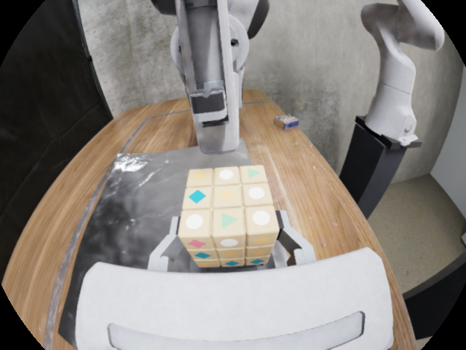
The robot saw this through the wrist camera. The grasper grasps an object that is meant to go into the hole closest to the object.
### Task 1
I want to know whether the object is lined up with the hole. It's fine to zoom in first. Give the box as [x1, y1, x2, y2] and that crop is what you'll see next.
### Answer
[170, 150, 320, 300]
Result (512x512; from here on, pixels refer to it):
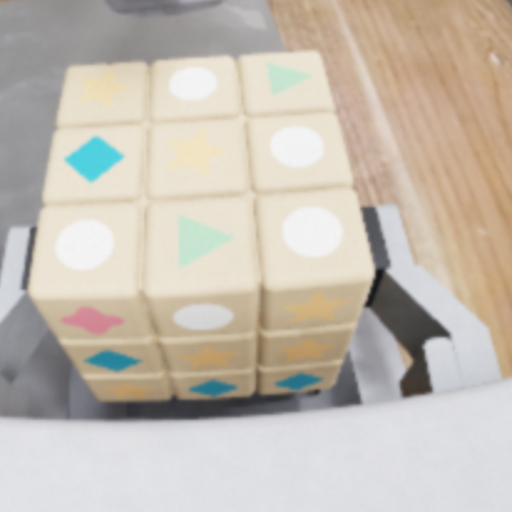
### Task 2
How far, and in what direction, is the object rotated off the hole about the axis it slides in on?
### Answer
2.9 degrees clockwise
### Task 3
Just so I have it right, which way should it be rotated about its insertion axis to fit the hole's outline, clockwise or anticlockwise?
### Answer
Anticlockwise
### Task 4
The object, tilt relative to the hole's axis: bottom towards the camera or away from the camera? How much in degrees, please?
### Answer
3.0° away
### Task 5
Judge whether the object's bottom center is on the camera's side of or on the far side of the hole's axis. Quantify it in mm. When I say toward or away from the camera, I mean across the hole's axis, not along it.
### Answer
11 mm to the camera's side
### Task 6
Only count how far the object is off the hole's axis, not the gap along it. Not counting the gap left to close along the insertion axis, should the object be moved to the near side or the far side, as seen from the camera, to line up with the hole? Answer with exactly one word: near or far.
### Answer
far
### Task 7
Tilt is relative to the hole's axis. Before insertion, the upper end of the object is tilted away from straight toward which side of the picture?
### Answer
Right
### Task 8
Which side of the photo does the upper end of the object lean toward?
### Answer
The right.
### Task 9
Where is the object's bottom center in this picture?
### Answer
(210, 296)
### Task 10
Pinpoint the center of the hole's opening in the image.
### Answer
(210, 322)
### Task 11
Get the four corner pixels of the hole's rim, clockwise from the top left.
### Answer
(117, 255), (288, 235), (322, 394), (118, 417)
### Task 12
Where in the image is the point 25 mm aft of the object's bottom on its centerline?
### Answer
(204, 245)
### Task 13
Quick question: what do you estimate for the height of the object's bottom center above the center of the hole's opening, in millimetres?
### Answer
35
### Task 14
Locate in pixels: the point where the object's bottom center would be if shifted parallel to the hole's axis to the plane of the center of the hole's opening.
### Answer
(219, 353)
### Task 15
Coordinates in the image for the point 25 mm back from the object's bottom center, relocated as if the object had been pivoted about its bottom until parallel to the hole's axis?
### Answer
(200, 241)
